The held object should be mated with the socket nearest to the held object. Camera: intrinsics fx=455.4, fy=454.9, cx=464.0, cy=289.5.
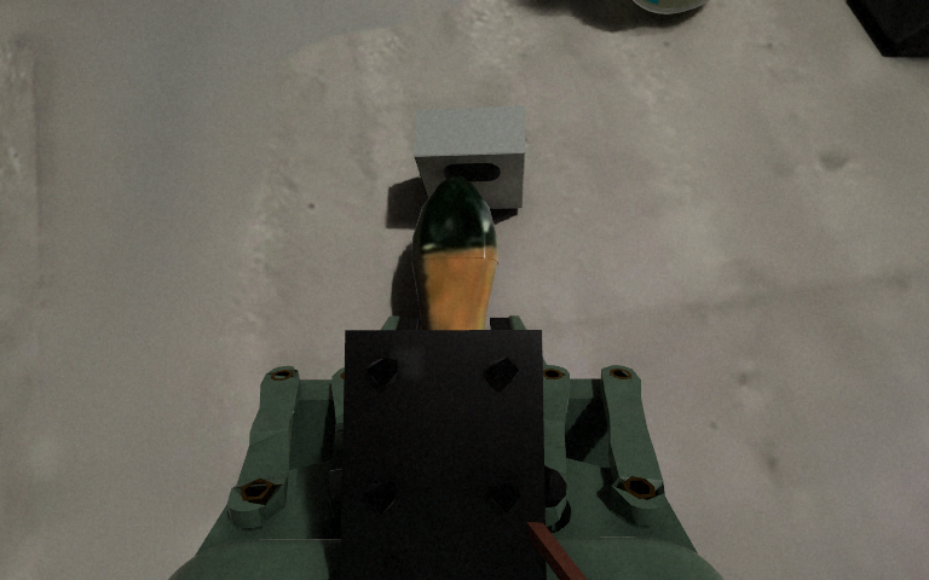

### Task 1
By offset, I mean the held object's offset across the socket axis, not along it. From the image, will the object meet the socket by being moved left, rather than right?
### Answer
No

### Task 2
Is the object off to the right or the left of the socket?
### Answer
It's off to the left.

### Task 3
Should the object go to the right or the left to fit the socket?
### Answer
It should go to the right.

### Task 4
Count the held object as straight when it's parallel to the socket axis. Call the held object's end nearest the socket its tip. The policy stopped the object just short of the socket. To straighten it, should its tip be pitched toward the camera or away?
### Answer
Its tip should be pitched away from the camera.

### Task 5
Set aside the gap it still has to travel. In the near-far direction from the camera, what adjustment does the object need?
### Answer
Move it nearer the camera.

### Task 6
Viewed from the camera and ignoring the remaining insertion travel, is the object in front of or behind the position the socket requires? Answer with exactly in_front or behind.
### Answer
behind
